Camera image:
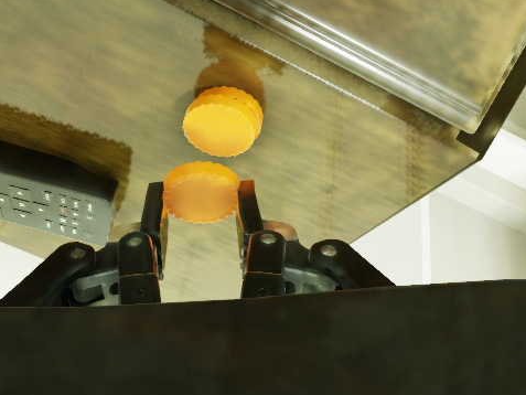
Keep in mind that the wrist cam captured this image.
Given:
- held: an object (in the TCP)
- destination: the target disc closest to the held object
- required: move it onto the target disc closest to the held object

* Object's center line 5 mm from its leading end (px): x=201, y=197
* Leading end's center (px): x=201, y=187
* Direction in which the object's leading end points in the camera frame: [0.03, -0.79, 0.61]
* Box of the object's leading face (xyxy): [162, 160, 241, 211]
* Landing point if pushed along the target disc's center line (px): x=216, y=133

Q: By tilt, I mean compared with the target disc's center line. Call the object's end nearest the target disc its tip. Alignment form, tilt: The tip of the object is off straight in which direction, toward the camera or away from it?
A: The tip is off straight by 3.9° away from the camera.

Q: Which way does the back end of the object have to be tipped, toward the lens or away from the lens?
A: Away from the lens

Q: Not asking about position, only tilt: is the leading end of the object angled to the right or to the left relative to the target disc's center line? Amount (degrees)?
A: Left, 11.9 deg

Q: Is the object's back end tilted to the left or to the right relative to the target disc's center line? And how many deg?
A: Right, 11.9 deg
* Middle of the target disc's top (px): x=218, y=132

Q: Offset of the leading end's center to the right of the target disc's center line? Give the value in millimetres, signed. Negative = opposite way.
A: 0
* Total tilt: 12.5 deg
